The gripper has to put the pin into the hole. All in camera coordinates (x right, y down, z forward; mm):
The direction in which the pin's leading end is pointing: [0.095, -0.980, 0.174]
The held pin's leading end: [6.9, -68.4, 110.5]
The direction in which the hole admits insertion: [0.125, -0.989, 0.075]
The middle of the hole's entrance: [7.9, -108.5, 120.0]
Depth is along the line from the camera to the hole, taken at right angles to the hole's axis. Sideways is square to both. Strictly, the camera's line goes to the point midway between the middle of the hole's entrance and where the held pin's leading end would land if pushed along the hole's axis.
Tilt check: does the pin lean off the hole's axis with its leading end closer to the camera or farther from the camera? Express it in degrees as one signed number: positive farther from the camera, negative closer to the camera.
6
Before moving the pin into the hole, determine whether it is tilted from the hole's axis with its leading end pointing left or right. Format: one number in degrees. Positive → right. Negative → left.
-1
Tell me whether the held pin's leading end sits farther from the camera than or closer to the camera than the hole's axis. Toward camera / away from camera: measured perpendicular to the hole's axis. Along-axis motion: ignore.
Closer
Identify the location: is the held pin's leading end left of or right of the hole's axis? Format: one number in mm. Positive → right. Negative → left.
3.8
